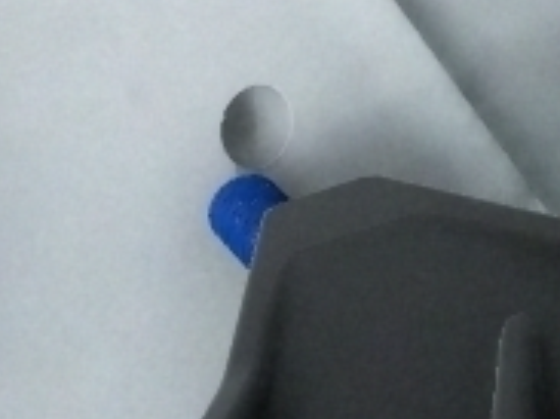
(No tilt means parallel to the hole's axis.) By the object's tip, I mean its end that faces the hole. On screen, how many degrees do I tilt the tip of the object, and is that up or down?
14°, down
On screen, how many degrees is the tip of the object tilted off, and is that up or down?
14°, up
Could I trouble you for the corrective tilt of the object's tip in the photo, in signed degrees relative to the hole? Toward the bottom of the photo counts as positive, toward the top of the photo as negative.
+14°
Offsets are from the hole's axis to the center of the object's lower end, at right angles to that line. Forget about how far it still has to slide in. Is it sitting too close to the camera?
Yes
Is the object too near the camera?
Yes
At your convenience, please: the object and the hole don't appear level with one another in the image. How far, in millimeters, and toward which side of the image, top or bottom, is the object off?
Toward the bottom, 8.5 mm
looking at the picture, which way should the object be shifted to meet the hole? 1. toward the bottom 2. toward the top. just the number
2
